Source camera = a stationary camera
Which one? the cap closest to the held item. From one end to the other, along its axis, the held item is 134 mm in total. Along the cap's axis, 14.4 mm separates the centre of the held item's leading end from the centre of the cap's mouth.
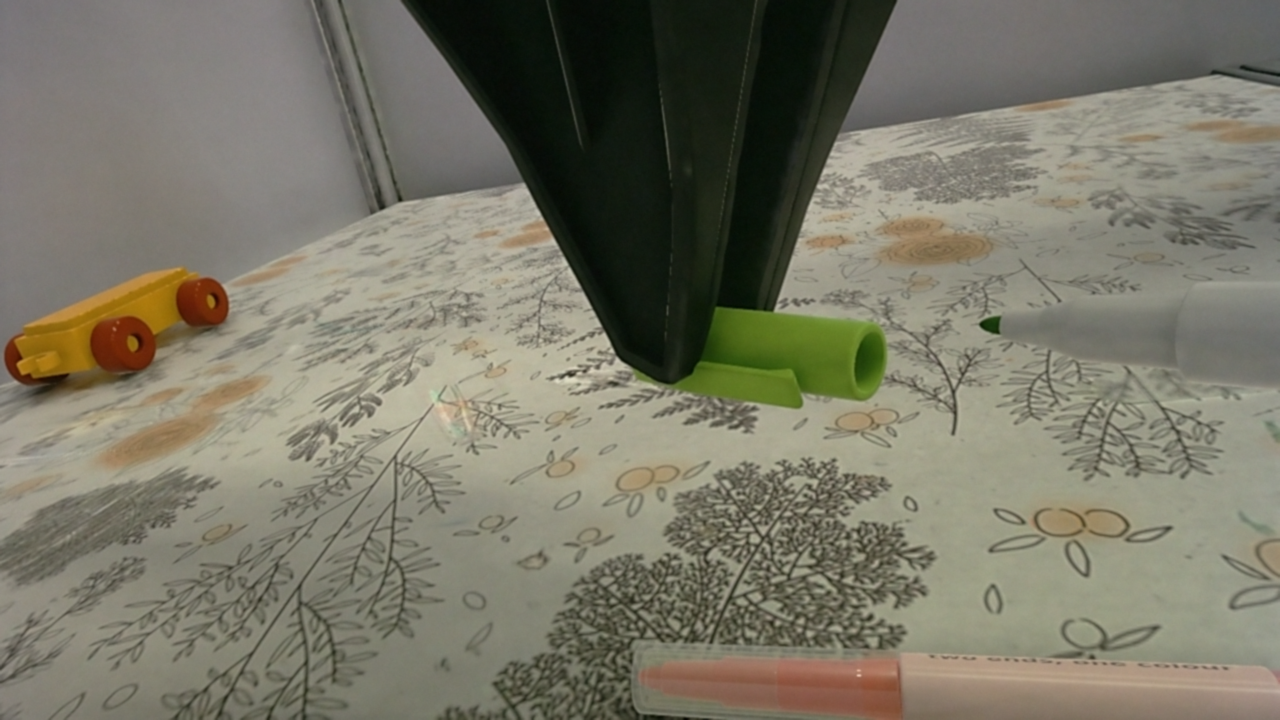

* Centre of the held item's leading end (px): (979, 324)
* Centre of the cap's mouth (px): (868, 362)
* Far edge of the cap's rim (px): (882, 363)
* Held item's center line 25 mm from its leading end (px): (1212, 333)
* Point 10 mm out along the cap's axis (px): (940, 371)
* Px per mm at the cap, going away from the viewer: 3.3
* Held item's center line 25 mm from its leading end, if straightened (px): (1224, 345)
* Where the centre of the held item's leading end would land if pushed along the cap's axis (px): (872, 315)

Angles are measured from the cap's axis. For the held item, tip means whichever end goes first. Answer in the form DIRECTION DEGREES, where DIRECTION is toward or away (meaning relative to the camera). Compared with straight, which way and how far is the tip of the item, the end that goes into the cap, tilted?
away 12.1

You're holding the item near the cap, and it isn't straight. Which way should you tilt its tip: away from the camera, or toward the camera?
toward

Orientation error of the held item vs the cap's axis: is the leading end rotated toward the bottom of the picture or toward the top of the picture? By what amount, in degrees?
Down, 2.2 deg

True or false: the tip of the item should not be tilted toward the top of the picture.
False
